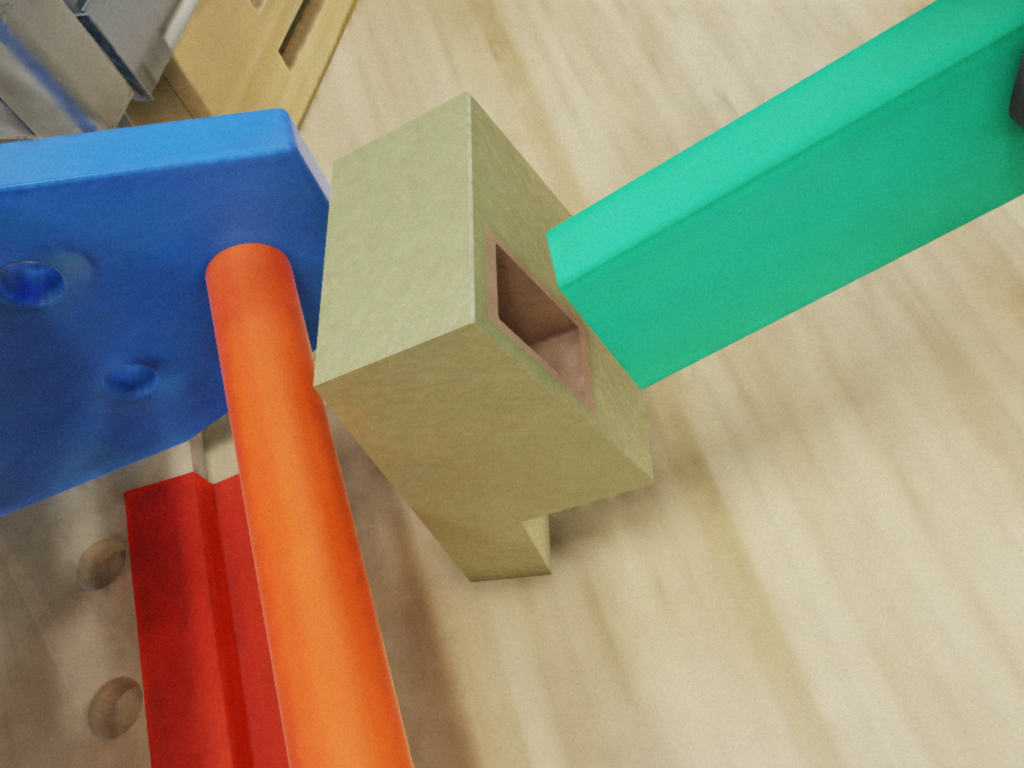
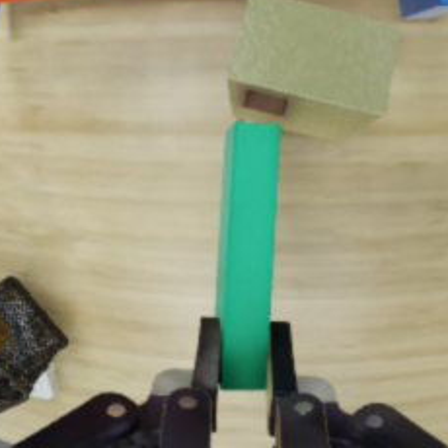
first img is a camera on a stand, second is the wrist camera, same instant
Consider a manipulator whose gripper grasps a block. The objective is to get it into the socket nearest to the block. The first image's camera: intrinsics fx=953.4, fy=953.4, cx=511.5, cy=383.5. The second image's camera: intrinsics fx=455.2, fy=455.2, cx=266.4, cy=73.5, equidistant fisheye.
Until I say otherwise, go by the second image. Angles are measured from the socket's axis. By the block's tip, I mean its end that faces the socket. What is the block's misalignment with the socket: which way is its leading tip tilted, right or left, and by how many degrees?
Left, 10 degrees

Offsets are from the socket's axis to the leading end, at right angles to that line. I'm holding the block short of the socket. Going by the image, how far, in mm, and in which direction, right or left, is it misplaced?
2.4 mm, left
